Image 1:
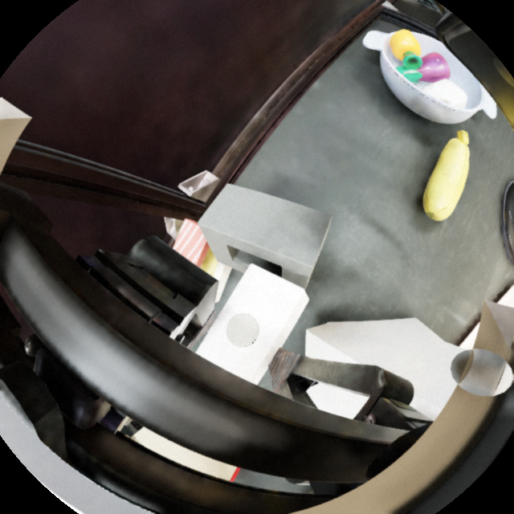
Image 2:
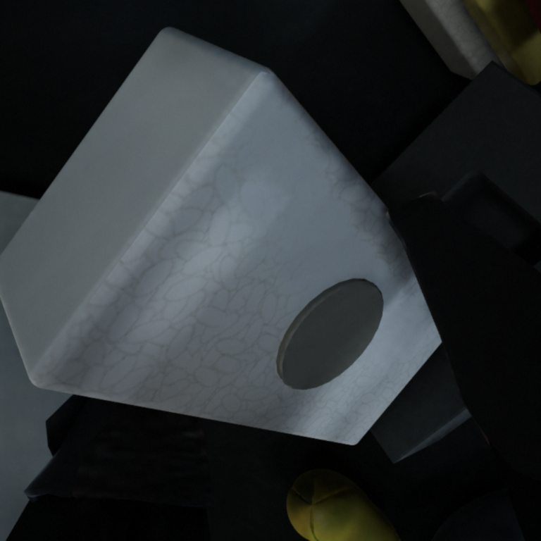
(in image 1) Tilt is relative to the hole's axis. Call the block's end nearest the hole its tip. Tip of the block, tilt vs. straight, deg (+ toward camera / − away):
11.5°
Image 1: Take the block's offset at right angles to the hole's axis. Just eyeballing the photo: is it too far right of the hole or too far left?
It's too far right.
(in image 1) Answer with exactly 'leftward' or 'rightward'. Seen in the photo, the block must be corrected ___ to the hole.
leftward
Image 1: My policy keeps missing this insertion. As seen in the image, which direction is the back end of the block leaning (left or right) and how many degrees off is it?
Left, 4.0 degrees
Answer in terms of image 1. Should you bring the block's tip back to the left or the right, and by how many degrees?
The left, 4.0°
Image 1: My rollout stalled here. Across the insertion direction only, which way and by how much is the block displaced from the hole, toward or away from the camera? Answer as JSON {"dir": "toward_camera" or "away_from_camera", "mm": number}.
{"dir": "toward_camera", "mm": 9.0}
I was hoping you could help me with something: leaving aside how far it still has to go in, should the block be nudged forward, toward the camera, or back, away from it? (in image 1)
back
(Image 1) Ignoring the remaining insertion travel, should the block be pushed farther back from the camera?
Yes.
